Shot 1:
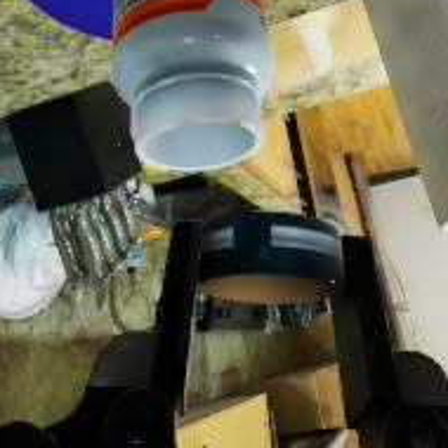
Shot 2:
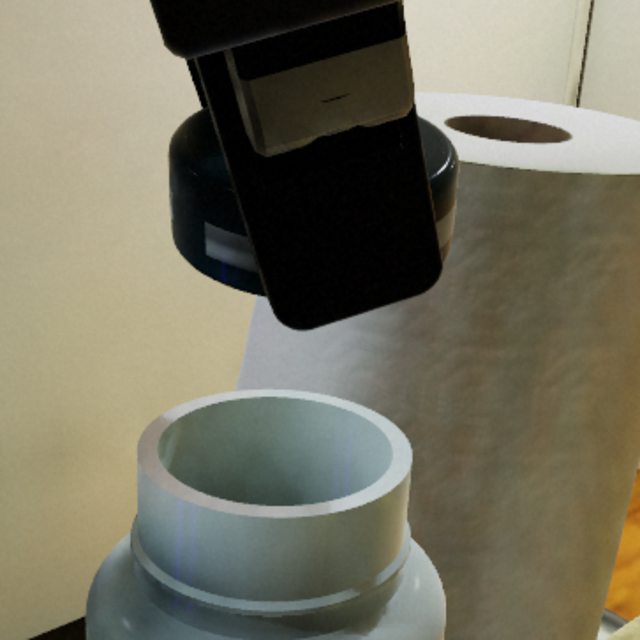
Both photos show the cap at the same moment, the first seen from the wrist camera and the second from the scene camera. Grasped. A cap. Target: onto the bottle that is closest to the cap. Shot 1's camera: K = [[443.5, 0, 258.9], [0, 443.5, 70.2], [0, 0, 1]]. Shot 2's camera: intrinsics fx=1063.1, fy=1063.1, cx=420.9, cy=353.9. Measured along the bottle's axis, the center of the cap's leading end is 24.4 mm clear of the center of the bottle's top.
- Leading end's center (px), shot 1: [269, 235]
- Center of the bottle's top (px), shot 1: [201, 147]
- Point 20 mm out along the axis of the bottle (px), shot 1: [207, 218]
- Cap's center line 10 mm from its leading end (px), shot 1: [268, 274]
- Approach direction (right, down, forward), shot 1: [-0.14, -0.84, 0.53]
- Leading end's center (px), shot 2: [313, 233]
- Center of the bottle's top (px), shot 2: [277, 445]
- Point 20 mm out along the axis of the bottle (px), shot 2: [283, 305]
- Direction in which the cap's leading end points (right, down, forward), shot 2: [-0.09, 0.83, 0.55]
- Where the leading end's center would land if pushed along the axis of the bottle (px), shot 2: [304, 390]
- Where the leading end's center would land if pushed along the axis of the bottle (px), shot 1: [257, 152]
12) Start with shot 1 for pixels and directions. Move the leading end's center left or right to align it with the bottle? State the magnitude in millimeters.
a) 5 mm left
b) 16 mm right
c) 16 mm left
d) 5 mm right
c
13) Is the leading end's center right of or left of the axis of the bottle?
Right
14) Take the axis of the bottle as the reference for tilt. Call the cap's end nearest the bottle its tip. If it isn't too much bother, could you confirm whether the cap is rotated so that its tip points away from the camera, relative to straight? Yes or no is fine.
Yes
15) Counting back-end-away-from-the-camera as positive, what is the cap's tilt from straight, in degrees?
-4.7 degrees
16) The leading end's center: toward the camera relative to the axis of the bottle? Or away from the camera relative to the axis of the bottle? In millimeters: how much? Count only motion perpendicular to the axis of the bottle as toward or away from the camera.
Away, 9 mm
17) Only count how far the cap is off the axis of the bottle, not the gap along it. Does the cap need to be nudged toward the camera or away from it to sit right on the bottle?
Toward it
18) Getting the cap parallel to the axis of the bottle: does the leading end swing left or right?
Left
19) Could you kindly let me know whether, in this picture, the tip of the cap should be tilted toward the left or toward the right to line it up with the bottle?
The tip should be tilted toward the left.
